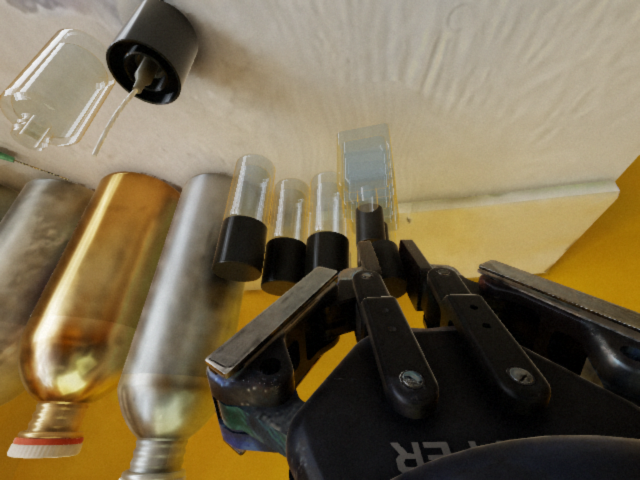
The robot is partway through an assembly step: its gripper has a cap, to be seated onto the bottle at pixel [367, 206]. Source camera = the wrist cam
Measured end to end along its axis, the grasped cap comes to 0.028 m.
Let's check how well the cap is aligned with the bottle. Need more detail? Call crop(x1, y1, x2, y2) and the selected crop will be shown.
crop(310, 180, 460, 330)
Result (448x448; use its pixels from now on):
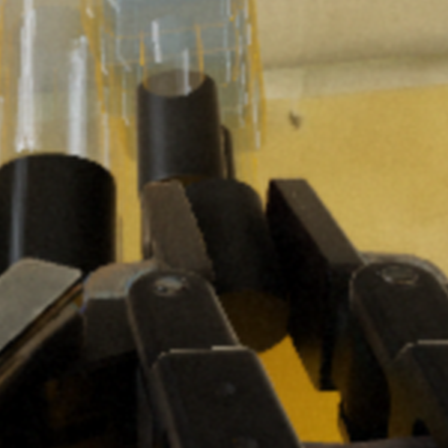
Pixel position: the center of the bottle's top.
(172, 79)
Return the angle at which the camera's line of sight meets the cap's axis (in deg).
46°
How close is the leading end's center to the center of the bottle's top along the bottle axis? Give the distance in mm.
28.4 mm
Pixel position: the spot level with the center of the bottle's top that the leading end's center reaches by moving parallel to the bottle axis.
(203, 95)
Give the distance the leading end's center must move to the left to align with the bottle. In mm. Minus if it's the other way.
6.0
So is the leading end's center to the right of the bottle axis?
Yes
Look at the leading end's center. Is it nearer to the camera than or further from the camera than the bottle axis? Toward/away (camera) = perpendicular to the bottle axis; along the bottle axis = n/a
Further
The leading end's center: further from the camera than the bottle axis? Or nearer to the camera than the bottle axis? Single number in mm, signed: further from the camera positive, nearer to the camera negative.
6.5
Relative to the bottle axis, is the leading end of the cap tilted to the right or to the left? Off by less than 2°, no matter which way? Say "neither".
Left
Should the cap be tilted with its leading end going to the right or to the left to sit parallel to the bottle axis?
Right
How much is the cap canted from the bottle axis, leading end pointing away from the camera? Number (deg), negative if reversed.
16
